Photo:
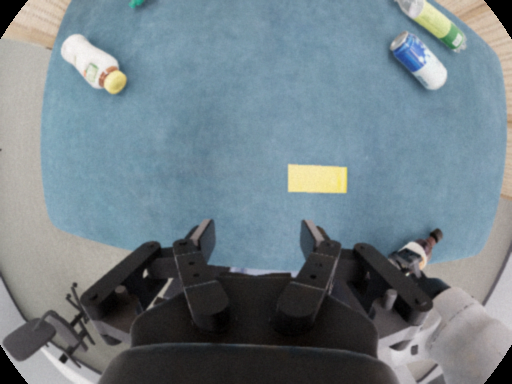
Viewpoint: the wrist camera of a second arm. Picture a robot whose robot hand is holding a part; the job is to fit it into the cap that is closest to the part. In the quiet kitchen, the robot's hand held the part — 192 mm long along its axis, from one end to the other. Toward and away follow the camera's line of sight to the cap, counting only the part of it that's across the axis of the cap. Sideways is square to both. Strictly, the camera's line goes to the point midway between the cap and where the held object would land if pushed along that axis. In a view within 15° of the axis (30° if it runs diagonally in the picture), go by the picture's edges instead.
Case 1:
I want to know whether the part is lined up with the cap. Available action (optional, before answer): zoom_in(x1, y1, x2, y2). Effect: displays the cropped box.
zoom_in(390, 200, 490, 300)
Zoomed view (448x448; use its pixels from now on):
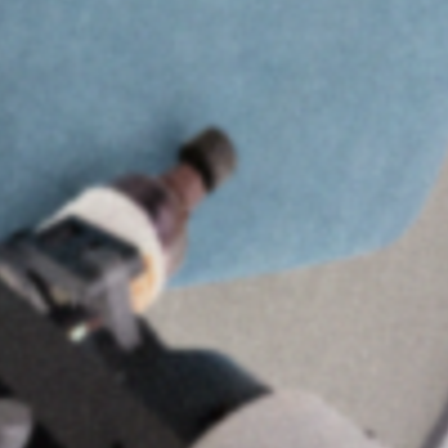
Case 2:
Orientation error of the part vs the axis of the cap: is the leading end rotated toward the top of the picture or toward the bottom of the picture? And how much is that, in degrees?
up, 5 degrees
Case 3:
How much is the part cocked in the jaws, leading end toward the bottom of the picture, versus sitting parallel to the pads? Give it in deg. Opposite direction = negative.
-1
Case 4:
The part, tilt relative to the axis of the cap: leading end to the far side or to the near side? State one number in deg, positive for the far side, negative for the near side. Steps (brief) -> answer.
If it were straight, the part would be seen about 58° from end-on
It's seen about 51° from end-on
Its tail end leans 58 - 51 = 7° to the near side, so its leading end points to the far side
=> 7
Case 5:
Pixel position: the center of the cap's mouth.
x=195, y=170
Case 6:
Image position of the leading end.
x=186, y=184
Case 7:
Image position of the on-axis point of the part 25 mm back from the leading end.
x=158, y=211
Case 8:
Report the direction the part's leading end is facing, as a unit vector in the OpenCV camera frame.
[0.91, -0.41, 0.06]
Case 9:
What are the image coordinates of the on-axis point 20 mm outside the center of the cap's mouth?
x=169, y=190
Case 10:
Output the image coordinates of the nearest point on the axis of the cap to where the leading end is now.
x=179, y=182
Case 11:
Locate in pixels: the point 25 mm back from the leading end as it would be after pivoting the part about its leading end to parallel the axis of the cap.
x=152, y=209
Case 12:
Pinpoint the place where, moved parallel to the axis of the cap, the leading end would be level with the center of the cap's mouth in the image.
x=202, y=171
